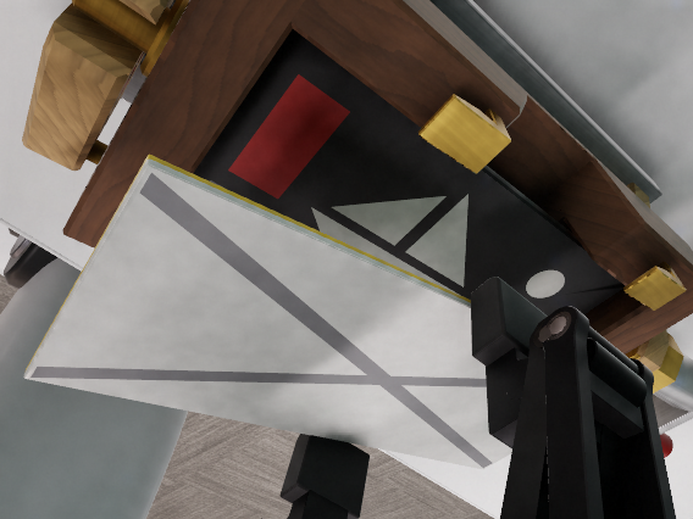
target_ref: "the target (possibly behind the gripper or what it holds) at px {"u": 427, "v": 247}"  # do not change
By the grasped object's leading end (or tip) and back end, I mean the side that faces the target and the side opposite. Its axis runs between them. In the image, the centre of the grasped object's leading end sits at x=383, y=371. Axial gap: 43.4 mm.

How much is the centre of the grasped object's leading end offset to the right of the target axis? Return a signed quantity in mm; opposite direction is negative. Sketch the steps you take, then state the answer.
Leading end at x=383, y=371, target at x=427, y=247
Gap along the axis ≈ 43.4 mm
Pushed straight on, it lands at x=371, y=245
Its miss has a component of 54.9 px to the left
Scale that way ≈ 3.57 px/mm
Offset = 54.9 / 3.57 = 15.4 mm
So: -15.4
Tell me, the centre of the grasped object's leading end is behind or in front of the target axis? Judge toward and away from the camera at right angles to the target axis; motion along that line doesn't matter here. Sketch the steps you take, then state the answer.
Leading end at x=383, y=371, target at x=427, y=247
Gap along the axis ≈ 43.4 mm
Pushed straight on, it lands at x=371, y=245
Its miss has a component of 10.4 px toward the viewer
Scale that way ≈ 2.71 px/mm
Offset = 10.4 / 2.71 = 3.8 mm
So: in front
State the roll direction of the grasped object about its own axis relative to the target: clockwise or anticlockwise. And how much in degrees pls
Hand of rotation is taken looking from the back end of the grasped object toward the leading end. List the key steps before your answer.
Across its leading end, its midline runs from x=77, y=278 to x=550, y=422
Matched to the target, that would run from x=80, y=272 to x=546, y=424
So it's rolled about 1° anticlockwise
So: anticlockwise, 1°
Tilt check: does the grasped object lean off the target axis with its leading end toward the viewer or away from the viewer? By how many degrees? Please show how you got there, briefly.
If it were straight, the grasped object would be seen about 53° from end-on
It's seen about 58° from end-on
Its back end leans 58 - 53 = 5° away from the viewer, so its leading end points toward the viewer
So: toward, 5°
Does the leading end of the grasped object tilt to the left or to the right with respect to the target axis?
left
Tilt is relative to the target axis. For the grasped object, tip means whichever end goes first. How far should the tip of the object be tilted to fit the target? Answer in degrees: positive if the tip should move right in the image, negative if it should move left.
+4°
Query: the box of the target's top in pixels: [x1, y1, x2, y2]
[167, 16, 633, 373]
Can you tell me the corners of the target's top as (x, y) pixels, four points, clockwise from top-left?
x=292, y=16, x=633, y=284, x=500, y=373, x=167, y=201
